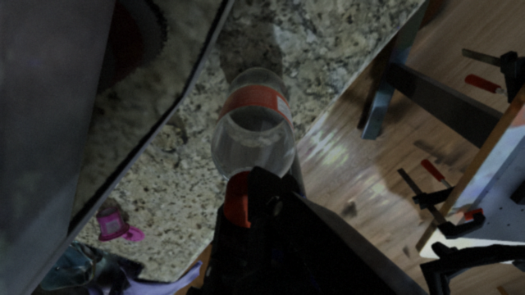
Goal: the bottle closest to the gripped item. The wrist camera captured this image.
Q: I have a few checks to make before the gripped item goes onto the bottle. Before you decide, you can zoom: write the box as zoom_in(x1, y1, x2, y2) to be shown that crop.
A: zoom_in(210, 140, 310, 240)
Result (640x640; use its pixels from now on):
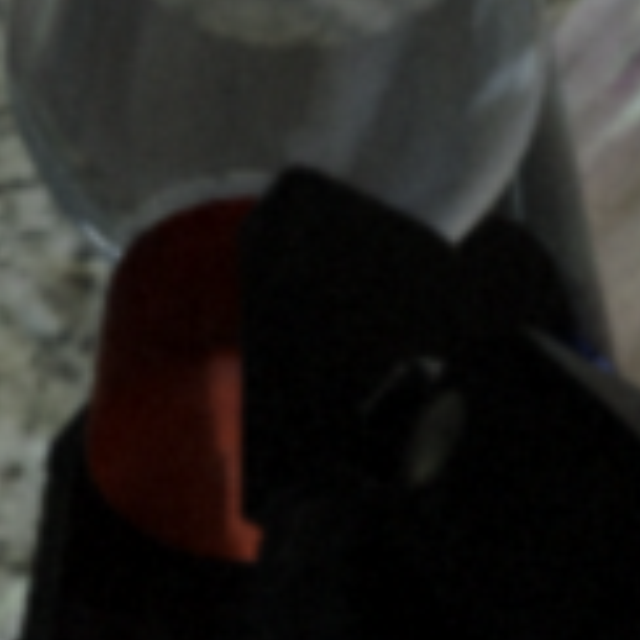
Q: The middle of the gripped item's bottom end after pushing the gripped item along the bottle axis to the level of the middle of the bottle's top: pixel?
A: [255, 297]
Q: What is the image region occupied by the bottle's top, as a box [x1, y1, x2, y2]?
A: [91, 184, 412, 427]
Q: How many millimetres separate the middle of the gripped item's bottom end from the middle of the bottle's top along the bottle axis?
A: 2.2 mm
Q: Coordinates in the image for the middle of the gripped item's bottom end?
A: [254, 312]
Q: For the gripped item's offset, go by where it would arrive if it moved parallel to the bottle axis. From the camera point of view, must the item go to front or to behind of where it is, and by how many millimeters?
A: To behind, 2.1 mm
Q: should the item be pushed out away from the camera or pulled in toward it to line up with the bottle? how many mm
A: pushed out away from the camera, 2.1 mm
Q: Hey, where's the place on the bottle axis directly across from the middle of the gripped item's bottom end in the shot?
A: [250, 327]
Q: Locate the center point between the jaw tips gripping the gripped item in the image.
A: [246, 321]
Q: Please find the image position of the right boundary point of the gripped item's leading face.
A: [403, 321]
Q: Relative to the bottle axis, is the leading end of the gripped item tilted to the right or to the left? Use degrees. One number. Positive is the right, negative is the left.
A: -2
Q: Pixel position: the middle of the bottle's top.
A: [251, 312]
